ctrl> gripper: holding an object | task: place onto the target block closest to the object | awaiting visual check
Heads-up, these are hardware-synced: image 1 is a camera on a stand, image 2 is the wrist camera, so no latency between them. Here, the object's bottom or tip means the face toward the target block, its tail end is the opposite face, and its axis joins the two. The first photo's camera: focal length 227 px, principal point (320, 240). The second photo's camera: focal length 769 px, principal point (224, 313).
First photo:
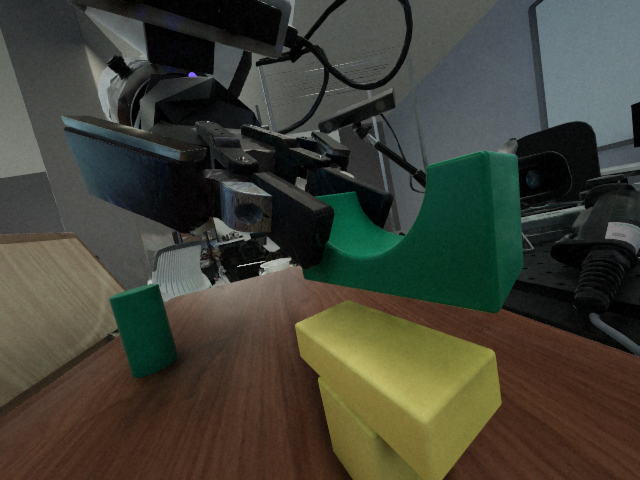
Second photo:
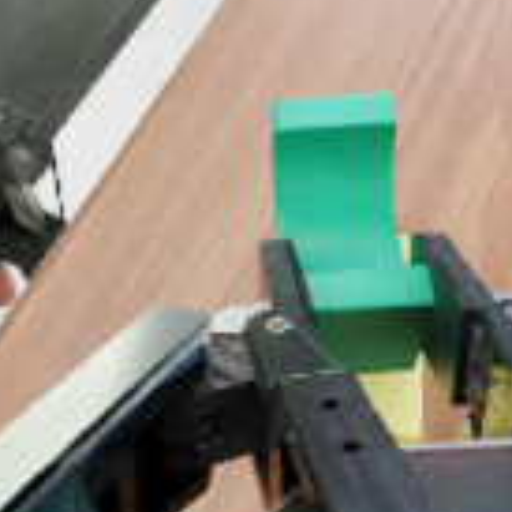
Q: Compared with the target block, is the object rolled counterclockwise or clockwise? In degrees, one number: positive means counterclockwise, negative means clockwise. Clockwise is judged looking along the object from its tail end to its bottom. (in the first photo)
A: 10
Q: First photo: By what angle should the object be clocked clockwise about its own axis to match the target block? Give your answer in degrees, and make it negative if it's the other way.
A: 10
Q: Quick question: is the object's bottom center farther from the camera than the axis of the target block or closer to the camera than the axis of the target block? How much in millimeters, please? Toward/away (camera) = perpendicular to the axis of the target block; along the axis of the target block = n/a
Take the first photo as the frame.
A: 3 mm farther
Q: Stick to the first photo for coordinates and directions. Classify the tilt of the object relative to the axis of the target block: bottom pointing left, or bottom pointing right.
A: left
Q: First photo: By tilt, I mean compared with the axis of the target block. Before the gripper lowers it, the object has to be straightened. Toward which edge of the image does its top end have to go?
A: Left
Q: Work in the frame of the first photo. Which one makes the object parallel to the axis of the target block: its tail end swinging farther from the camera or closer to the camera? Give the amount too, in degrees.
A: 2 deg farther
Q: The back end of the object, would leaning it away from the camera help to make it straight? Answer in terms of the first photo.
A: Yes
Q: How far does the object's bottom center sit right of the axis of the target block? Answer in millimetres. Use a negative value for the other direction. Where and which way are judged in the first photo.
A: 11
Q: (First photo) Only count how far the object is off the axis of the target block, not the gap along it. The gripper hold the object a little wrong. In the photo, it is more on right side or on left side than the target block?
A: Right side
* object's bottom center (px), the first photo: (393, 275)
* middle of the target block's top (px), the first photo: (368, 333)
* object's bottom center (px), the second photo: (336, 269)
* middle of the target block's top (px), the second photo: (368, 324)
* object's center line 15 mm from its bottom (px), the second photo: (341, 233)
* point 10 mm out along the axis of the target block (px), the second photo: (372, 306)
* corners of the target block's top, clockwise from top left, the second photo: (320, 228), (424, 235), (424, 437), (304, 425)
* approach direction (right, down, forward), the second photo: [0.05, 0.48, 0.88]
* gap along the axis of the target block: 17 mm
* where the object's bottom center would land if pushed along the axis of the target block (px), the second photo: (331, 303)
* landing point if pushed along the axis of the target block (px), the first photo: (402, 325)
